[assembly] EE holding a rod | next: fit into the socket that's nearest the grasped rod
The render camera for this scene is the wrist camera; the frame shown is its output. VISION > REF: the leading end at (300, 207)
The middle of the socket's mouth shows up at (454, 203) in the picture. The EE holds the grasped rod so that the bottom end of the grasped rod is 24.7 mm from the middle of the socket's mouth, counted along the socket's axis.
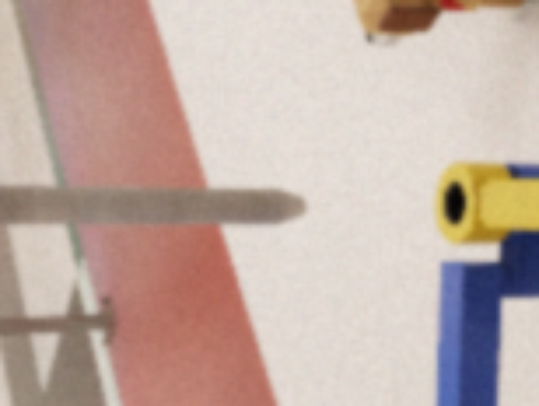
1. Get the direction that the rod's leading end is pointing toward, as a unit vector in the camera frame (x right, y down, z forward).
[0.86, -0.06, 0.51]
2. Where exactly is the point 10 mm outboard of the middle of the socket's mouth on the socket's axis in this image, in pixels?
(401, 203)
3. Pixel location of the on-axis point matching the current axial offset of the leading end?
(322, 204)
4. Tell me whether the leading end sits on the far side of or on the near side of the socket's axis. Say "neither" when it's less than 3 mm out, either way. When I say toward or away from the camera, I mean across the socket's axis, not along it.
Far side
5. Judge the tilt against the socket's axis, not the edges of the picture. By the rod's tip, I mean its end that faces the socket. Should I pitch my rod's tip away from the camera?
No.
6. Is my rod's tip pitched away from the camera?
Yes.
